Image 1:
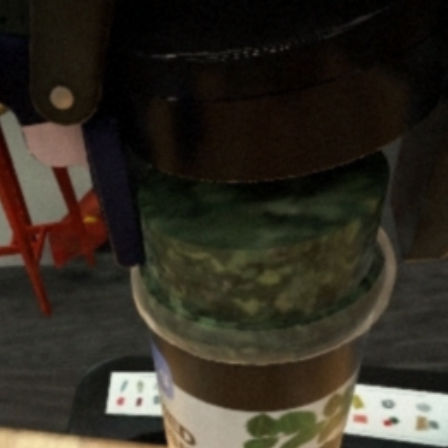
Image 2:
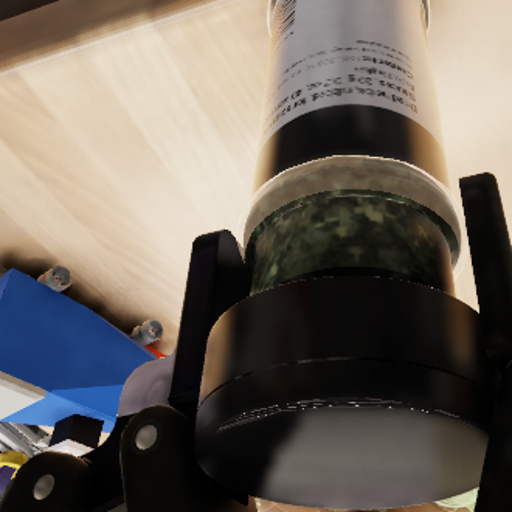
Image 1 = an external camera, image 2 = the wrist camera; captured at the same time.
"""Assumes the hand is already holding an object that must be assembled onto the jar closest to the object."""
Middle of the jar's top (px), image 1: (252, 177)
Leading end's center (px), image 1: (267, 98)
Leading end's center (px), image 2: (350, 357)
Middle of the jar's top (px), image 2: (352, 333)
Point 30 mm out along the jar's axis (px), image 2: (354, 483)
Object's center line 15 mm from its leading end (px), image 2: (351, 439)
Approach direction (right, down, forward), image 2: [0.01, -0.79, 0.61]
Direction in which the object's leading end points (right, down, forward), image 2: [0.01, -0.82, 0.57]
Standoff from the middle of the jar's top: 10.7 mm
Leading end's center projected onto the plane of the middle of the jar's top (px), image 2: (350, 307)
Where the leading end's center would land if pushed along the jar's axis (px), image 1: (265, 152)

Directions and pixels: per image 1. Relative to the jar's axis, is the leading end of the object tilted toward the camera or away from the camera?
Away

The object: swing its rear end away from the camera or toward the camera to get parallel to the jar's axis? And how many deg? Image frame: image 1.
Away, 2 degrees

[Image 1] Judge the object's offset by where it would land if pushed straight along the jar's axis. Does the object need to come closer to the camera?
Yes.

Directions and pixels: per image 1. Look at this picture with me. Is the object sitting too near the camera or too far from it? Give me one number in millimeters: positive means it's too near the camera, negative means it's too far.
-8.3 mm

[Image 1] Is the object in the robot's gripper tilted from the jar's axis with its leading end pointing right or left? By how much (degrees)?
Right, 1 degree
